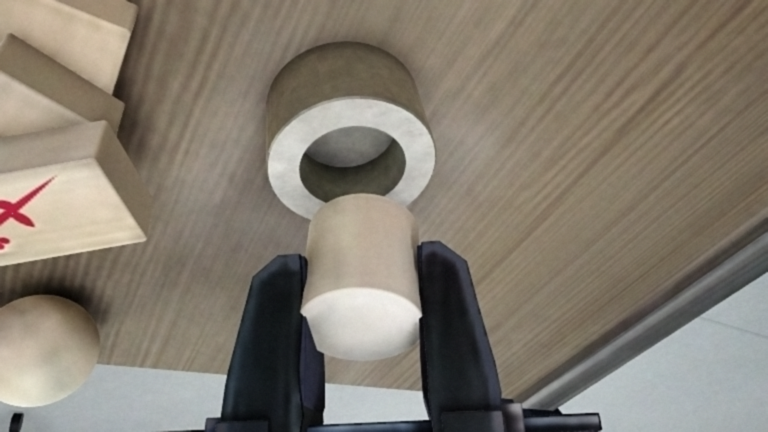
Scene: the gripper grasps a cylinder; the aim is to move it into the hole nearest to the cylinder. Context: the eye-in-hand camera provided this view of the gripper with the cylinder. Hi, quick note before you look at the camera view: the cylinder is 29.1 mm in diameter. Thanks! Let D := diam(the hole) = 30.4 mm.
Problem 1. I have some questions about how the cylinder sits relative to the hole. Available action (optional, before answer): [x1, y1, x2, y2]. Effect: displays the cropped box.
[230, 62, 600, 432]
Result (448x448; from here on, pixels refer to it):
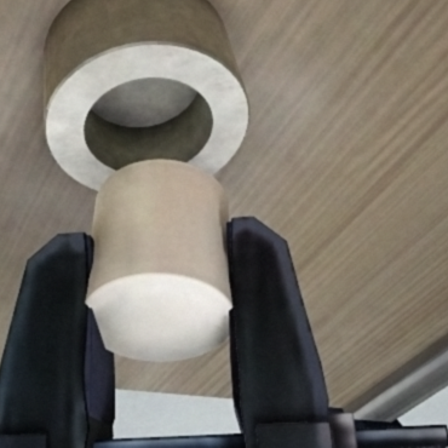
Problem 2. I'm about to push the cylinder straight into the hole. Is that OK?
No. Swing the cylinder's rear end 8 deg right and 3 deg away from the camera, pivoting on its leading end. Shift the cylinder 4.8 mm towards the camera. Then push it straight in.
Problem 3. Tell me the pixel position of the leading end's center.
(162, 207)
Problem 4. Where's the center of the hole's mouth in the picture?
(149, 129)
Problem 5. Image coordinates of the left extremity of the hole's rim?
(84, 139)
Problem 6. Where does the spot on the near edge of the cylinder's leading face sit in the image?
(154, 158)
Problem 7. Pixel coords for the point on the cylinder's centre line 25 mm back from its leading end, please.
(159, 301)
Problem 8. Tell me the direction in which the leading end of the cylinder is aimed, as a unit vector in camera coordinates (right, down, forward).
[0.00, -0.70, 0.71]
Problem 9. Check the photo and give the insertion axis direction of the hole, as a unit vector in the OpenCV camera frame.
[-0.15, -0.73, 0.67]
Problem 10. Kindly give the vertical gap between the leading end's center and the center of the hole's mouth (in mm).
20.3 mm
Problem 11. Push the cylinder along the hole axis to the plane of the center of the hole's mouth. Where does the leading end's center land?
(151, 144)
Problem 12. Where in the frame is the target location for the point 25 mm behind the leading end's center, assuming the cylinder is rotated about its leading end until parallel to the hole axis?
(177, 303)
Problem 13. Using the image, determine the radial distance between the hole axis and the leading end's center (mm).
4.8 mm
